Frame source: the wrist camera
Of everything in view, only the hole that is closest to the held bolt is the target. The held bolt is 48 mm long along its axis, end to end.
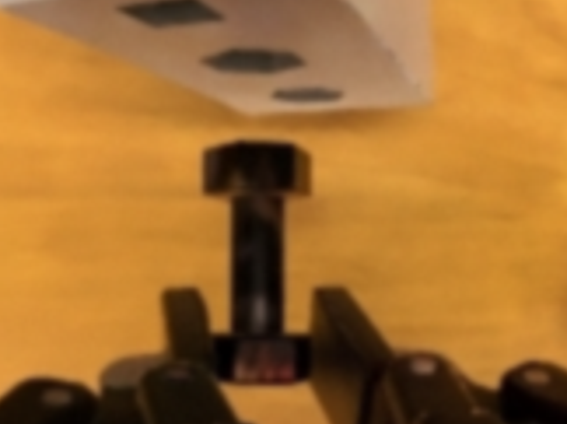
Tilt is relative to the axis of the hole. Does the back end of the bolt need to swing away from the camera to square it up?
Yes
